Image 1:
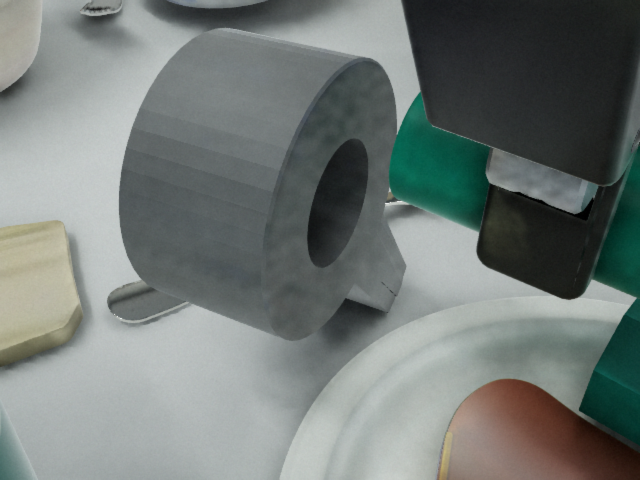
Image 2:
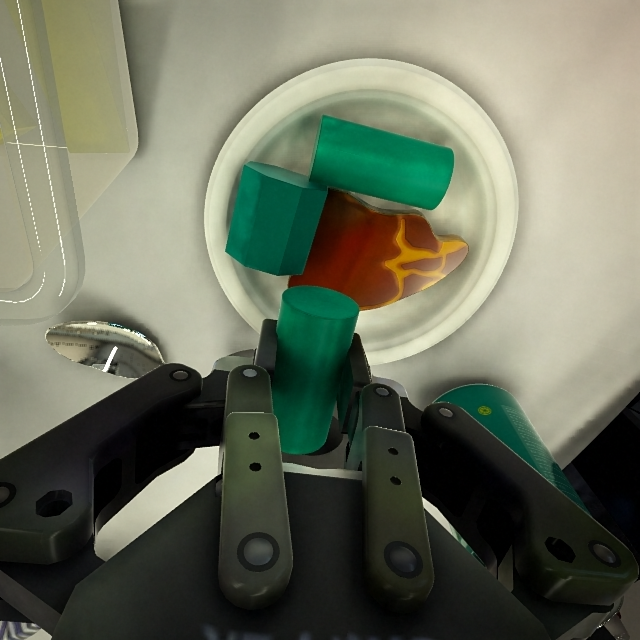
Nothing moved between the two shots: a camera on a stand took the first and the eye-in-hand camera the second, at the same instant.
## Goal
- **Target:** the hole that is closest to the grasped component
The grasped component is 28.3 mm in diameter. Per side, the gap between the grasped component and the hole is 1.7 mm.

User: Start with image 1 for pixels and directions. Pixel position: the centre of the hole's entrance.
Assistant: [339, 204]
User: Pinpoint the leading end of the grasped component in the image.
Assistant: [420, 138]
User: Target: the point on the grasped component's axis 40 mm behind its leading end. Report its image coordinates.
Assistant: [597, 204]
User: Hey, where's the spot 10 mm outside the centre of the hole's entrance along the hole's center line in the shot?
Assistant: [378, 215]
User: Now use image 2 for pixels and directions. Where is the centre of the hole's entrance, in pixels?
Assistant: [310, 430]
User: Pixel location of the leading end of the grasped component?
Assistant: [293, 430]
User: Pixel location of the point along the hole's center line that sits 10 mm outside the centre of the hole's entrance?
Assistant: [311, 413]
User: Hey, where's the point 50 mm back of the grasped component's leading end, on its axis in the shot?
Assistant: [316, 324]
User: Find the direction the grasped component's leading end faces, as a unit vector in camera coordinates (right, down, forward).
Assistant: [-0.19, 0.89, 0.42]
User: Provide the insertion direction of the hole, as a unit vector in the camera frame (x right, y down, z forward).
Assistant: [-0.09, 0.88, 0.47]
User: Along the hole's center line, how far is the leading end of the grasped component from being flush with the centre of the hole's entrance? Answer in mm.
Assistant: 16.0 mm
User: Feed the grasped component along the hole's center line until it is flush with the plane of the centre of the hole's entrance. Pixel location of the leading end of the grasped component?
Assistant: [291, 458]
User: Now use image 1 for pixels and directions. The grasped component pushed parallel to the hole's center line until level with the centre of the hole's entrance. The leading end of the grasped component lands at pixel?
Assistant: [355, 122]
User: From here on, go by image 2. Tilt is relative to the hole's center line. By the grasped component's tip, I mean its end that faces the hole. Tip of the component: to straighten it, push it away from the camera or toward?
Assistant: Away
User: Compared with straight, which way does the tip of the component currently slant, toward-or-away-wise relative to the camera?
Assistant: Toward the camera
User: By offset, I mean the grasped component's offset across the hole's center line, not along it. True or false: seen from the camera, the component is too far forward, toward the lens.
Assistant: True
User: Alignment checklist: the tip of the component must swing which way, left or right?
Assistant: right
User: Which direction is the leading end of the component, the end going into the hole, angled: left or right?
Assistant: left
